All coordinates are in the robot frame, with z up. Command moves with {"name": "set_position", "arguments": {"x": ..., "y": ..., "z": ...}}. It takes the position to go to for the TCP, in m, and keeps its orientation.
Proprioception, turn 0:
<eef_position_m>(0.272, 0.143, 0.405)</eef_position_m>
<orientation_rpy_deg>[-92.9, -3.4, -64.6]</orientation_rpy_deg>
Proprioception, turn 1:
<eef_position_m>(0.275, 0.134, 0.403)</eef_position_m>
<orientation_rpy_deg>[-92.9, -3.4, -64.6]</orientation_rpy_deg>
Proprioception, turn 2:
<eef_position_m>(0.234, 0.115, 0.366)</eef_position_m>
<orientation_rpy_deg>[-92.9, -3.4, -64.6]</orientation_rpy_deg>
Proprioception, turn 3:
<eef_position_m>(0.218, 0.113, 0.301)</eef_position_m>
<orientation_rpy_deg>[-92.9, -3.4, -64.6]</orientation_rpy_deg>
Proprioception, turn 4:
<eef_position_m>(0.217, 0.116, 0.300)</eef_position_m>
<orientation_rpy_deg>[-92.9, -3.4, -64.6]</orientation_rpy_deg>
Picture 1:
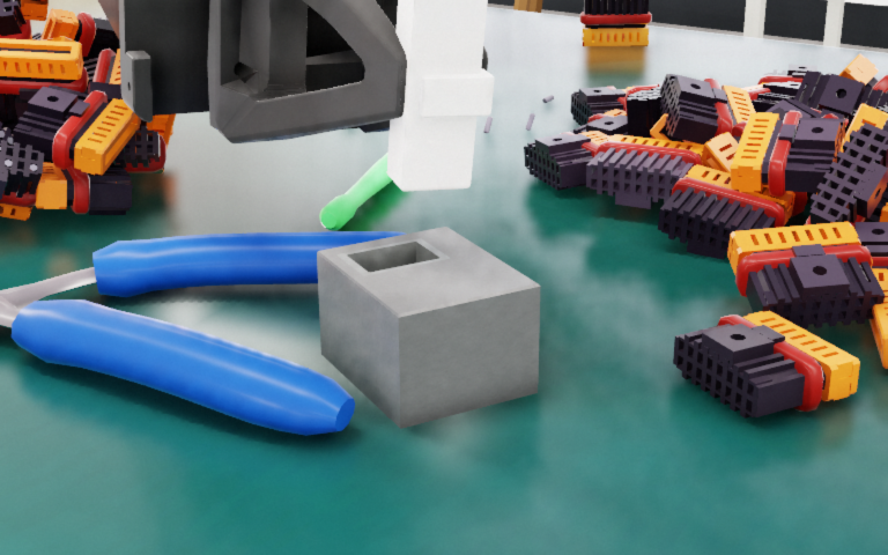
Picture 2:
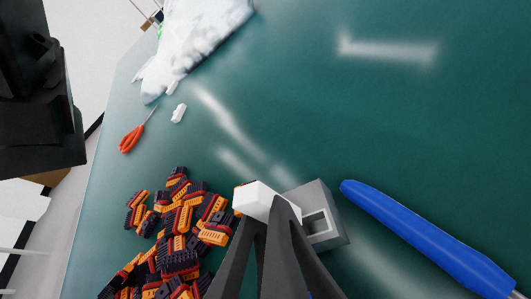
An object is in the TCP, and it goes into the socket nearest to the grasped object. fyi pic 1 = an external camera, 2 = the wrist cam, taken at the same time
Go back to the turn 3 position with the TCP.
{"name": "set_position", "arguments": {"x": 0.218, "y": 0.113, "z": 0.301}}

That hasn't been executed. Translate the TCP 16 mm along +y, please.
{"name": "set_position", "arguments": {"x": 0.217, "y": 0.132, "z": 0.300}}
